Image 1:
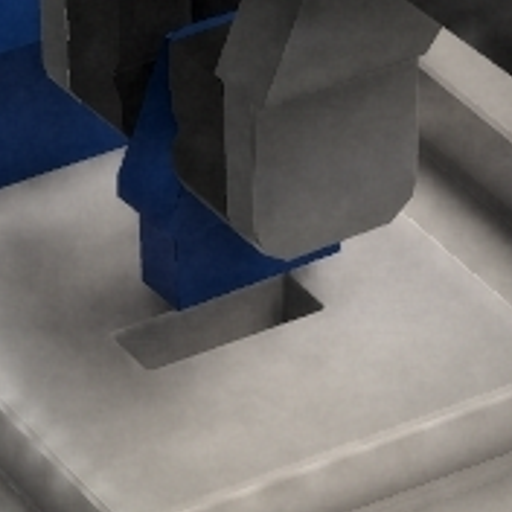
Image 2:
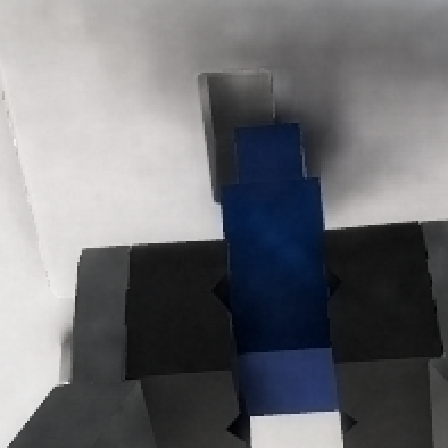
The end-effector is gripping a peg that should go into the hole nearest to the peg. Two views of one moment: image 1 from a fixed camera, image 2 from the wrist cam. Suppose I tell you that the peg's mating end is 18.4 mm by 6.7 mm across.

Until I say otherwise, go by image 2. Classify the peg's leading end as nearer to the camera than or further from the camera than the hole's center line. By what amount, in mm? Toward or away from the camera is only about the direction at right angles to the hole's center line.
4.5 mm further

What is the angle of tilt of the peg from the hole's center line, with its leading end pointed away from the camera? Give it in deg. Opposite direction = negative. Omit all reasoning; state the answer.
0

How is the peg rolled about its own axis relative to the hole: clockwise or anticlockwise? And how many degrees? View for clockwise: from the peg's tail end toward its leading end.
2 degrees anticlockwise

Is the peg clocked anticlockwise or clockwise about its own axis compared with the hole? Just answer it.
anticlockwise

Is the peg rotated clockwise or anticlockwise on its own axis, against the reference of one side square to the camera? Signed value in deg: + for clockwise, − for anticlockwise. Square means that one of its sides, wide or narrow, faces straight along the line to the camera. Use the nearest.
-3
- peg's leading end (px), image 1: [241, 265]
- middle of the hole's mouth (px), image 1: [217, 320]
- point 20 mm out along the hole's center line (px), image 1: [211, 143]
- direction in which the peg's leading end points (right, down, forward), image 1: [0.07, 0.83, 0.55]
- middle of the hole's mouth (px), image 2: [241, 139]
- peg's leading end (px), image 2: [276, 186]
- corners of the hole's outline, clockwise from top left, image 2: [196, 74], [270, 69], [282, 200], [214, 204]
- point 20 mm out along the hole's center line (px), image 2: [245, 285]
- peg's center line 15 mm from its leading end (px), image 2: [283, 297]
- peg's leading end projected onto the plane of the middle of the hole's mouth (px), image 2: [275, 168]
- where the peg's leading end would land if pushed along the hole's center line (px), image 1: [242, 288]
